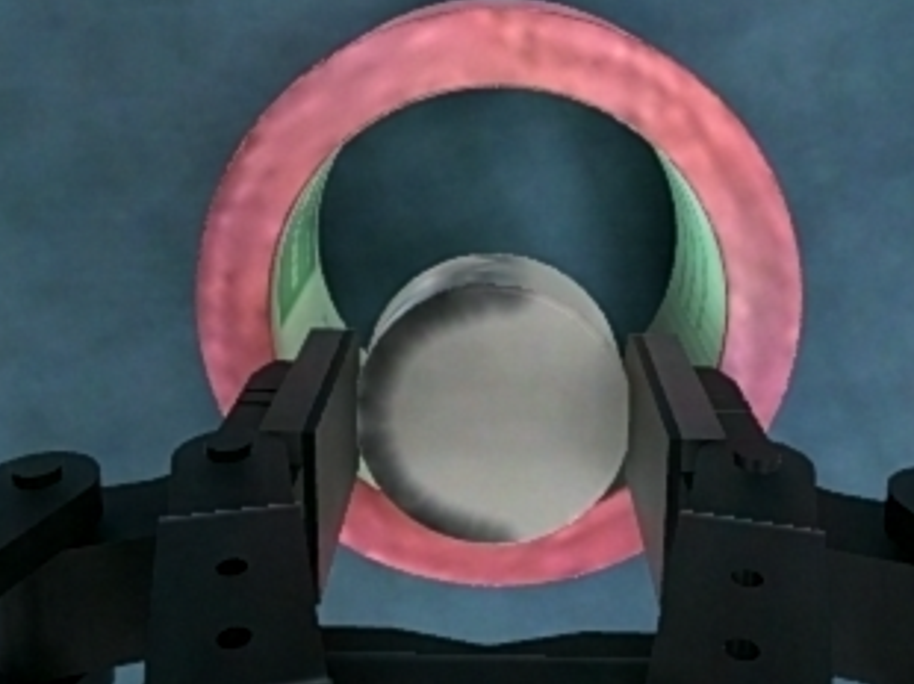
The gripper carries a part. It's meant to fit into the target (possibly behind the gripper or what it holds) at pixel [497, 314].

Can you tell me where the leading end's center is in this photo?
[492, 373]

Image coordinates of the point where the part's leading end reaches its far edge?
[493, 489]

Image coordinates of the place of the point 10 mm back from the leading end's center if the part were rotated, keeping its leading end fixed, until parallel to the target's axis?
[492, 398]

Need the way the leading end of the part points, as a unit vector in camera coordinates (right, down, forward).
[0.02, -0.19, 0.98]

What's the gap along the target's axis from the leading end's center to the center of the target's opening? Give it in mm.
5 mm

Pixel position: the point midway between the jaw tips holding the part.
[492, 407]

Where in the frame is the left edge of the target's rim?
[267, 314]

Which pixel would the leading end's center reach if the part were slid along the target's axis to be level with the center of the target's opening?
[492, 362]

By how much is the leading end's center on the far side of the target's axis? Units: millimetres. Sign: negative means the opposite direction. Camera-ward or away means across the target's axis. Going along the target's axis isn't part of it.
8

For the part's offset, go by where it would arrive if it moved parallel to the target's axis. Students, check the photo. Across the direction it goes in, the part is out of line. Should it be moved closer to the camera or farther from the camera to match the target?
Closer

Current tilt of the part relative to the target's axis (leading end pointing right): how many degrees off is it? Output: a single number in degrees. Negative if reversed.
0
